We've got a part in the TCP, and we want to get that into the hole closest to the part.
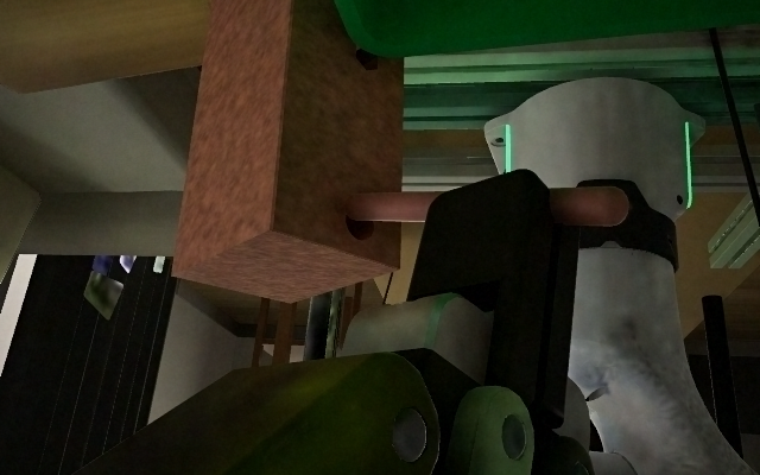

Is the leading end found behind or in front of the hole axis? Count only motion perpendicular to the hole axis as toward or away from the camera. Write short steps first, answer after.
Leading end at (351, 206), hole at (360, 222)
Gap along the axis ≈ 1.3 mm
Pushed straight in, it lands at (347, 208)
Its miss has a component of 5.8 px toward the viewer
Scale that way ≈ 3.19 px/mm
Offset = 5.8 / 3.19 = 1.8 mm
So: in front

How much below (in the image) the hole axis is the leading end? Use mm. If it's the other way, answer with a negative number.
-4.1

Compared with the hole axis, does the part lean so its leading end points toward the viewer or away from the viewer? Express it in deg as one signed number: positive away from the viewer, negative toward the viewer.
8

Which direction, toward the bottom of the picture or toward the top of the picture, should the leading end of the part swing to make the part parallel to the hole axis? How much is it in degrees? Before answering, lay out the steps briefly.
Leading end at (351, 206)
50 mm back along its center line: (535, 206)
If it were straight, that would be at (537, 125)
The difference has a component of 73.4 px toward the bottom of the picture
At about 5.95 px/mm, that's 73.4 / 5.95 = 12.3 mm
Its back end leans asin(12.3 / 50) = 14° that way, so its leading end points toward the top of the picture
So: down, 14°
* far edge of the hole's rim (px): (372, 217)
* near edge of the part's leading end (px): (341, 210)
